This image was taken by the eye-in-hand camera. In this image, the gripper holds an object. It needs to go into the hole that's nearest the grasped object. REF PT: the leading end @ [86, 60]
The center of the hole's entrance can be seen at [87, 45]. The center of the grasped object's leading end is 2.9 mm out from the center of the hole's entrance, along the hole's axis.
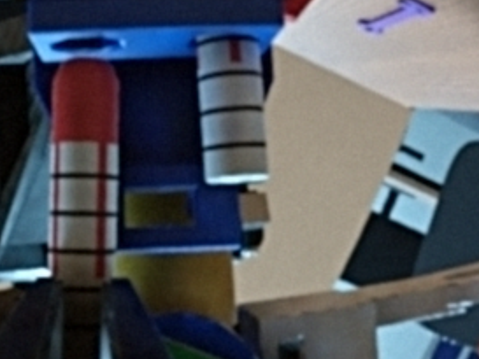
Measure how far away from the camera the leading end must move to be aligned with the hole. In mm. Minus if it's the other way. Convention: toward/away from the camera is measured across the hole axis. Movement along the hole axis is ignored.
3
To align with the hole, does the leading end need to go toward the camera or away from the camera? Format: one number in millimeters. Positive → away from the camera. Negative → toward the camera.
3
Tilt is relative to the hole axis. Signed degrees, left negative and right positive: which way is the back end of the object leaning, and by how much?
-4°
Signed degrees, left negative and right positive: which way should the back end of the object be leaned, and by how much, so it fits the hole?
+4°
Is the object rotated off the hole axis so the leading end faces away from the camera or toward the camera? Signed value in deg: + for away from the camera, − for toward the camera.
1
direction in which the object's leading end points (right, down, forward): [0.02, -0.99, 0.13]
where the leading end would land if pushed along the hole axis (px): [85, 40]
